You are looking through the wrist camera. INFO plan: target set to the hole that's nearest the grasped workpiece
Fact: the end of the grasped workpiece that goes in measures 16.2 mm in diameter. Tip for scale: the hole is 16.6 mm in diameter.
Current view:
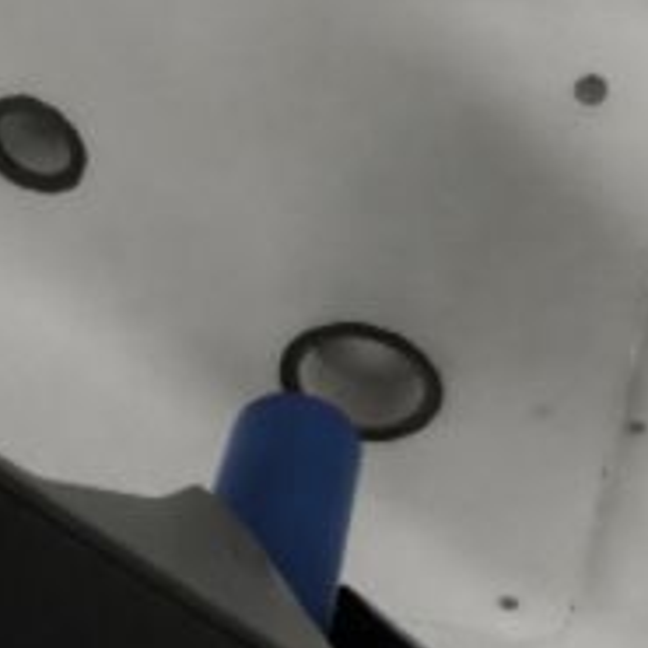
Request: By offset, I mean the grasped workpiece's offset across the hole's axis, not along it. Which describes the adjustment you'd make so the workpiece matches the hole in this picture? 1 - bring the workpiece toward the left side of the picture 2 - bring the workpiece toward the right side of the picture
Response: 2
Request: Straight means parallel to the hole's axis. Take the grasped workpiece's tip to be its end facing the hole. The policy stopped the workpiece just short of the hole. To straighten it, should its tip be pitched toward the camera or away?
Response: Its tip should be pitched toward the camera.
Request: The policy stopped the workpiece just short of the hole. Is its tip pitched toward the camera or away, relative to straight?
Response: Its tip is pitched away from the camera.
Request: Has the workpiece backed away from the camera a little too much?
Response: No
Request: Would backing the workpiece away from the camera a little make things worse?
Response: No
